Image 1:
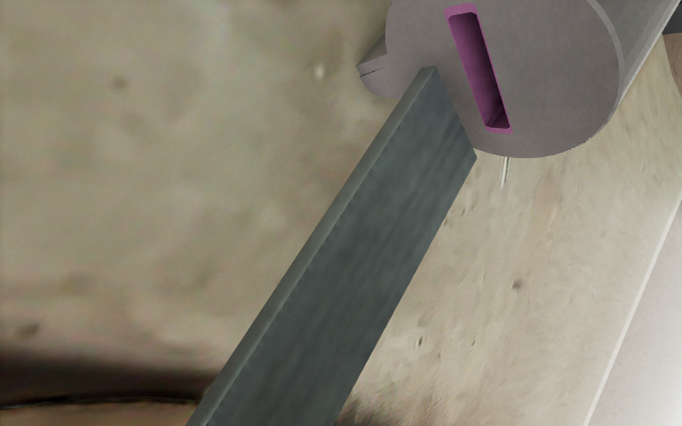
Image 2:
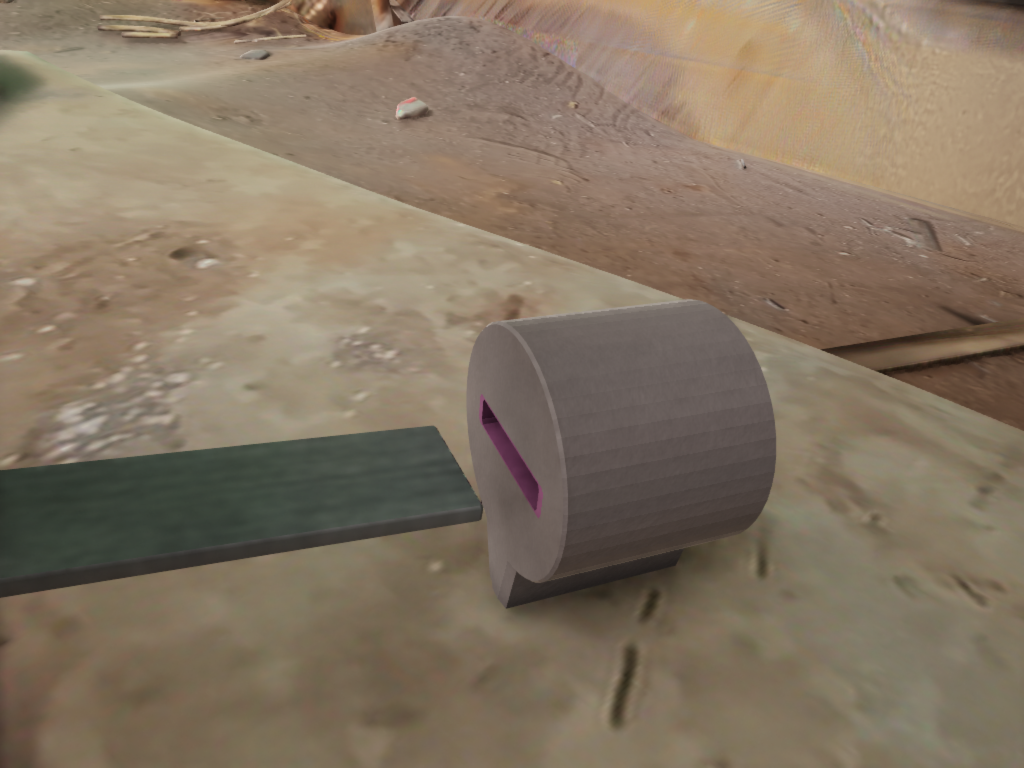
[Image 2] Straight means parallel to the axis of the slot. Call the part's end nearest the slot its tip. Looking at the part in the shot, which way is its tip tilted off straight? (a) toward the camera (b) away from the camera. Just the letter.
b
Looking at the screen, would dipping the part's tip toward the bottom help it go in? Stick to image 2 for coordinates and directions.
No
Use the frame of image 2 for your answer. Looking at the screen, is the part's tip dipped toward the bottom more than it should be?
Yes
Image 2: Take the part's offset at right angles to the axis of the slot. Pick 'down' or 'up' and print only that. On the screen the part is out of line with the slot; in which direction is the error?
down
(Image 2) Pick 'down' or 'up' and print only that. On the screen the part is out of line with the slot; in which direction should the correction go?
up
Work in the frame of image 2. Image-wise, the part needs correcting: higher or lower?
Higher
